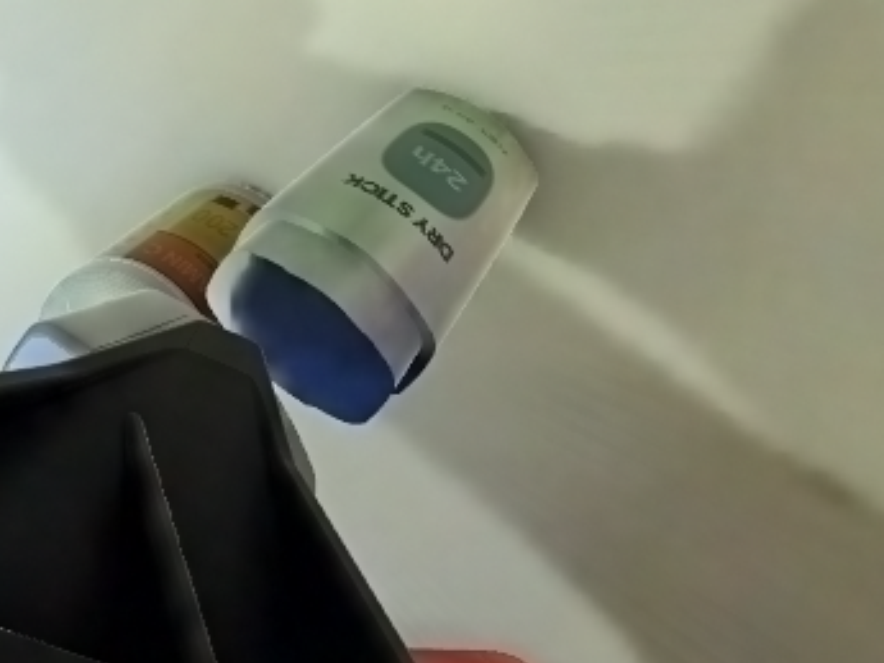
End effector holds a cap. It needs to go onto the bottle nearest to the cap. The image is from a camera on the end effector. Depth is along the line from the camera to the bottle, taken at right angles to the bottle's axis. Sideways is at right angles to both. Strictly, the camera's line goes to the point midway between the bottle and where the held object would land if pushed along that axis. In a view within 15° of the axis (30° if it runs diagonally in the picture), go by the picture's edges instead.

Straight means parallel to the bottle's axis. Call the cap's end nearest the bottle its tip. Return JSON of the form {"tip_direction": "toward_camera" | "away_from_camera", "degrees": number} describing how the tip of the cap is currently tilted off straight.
{"tip_direction": "away_from_camera", "degrees": 8.2}
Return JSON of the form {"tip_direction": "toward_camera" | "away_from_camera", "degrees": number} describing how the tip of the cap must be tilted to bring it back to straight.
{"tip_direction": "toward_camera", "degrees": 8.2}
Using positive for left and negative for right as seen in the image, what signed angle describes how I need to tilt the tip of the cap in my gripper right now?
13.5°
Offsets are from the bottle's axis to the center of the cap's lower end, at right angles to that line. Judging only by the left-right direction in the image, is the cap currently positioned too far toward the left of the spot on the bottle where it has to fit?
Yes
